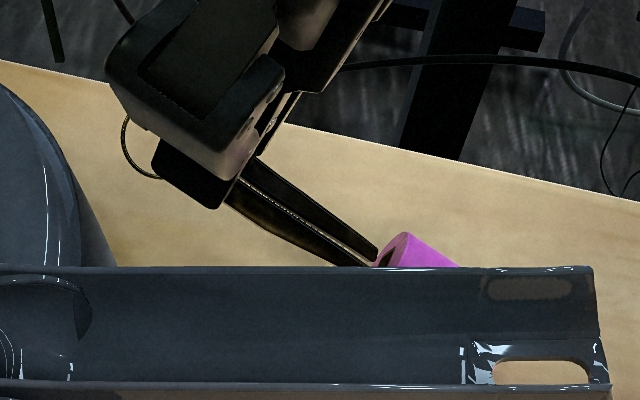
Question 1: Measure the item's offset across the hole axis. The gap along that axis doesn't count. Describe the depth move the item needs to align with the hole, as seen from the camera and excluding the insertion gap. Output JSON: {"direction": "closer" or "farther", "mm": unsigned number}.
{"direction": "closer", "mm": 2.3}

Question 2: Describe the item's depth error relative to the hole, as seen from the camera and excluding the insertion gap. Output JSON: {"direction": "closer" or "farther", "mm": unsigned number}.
{"direction": "farther", "mm": 2.3}
